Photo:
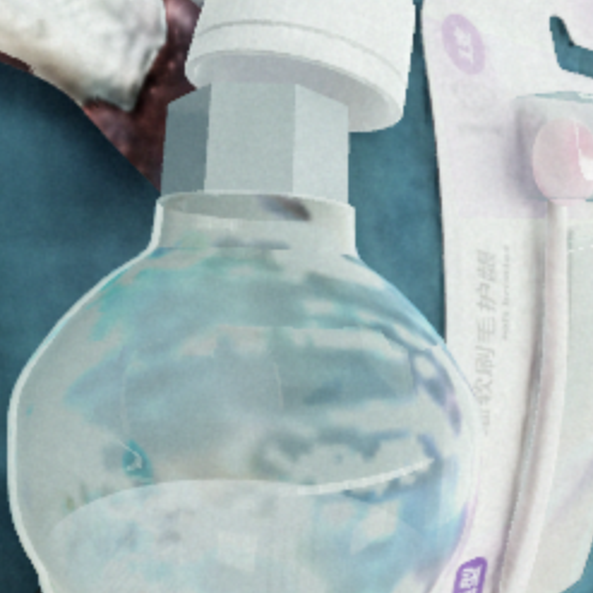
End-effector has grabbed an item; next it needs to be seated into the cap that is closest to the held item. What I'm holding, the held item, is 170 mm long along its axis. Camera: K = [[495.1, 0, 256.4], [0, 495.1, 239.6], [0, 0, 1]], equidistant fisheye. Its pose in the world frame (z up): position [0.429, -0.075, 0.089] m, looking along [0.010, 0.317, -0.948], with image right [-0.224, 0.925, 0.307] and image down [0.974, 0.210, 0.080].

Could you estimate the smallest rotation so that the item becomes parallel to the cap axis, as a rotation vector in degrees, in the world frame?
[0, 7, -8]
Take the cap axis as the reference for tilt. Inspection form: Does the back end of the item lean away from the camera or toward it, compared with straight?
The back end leans 4° toward the camera.
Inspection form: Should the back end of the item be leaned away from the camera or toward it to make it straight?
The back end should be leaned 4° away from the camera.
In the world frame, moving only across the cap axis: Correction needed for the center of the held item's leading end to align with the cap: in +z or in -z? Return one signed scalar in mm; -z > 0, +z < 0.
-1.3
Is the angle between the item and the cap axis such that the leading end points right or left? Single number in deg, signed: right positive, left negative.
-10
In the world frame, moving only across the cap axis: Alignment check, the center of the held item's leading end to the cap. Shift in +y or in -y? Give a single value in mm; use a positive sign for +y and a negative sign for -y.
3.6
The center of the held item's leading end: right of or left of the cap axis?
left
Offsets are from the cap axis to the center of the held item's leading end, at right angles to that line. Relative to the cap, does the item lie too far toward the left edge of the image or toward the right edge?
It lies too far toward the left edge.
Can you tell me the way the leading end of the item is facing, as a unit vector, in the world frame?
[-0.98, -0.14, -0.14]
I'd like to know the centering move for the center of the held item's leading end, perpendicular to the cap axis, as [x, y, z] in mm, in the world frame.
[0.0, 3.6, 1.3]
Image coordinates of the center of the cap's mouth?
[292, 96]
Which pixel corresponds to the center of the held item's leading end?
[259, 115]
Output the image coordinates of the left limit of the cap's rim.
[194, 76]
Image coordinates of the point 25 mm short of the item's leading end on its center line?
[251, 301]
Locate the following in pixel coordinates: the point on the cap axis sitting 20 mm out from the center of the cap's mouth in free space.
[260, 239]
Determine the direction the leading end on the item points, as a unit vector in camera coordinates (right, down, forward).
[0.04, -1.00, 0.08]
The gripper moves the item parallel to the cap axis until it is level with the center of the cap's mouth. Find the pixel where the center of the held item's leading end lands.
[264, 91]
